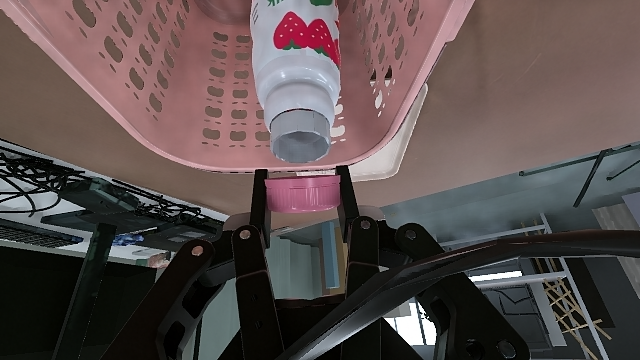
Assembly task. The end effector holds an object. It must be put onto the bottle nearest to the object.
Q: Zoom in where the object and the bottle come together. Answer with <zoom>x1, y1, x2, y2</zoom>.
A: <zoom>240, 90, 370, 220</zoom>
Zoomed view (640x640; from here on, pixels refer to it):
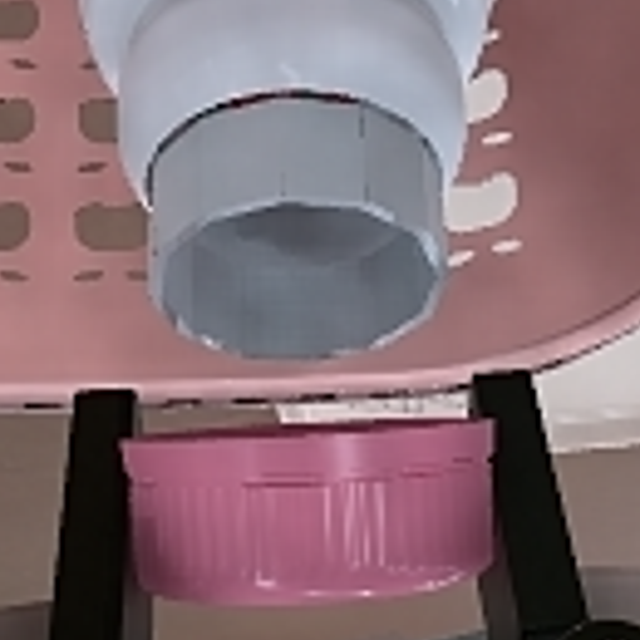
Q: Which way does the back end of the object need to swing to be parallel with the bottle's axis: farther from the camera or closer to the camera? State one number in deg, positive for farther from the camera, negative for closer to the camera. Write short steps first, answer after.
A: If it were straight, the object would be seen about 63° from end-on
It's seen about 92° from end-on
Its back end leans 92 - 63 = 29° farther from the camera, so its leading end points closer to the camera
So: -29
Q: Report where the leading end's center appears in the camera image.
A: (308, 428)
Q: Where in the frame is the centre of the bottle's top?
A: (299, 287)
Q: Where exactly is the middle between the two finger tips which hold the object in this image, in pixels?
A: (307, 434)
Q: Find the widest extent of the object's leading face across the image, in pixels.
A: 371
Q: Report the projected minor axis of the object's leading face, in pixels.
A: 14
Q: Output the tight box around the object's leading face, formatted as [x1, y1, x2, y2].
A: [121, 416, 492, 441]
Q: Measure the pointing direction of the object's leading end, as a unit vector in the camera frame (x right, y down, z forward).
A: [-0.05, -1.00, -0.05]
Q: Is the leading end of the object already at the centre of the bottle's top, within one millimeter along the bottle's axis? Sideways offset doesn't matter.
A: No
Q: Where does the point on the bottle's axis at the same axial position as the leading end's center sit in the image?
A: (306, 429)
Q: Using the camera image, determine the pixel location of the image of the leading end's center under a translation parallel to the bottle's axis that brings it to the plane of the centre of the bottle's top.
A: (301, 286)
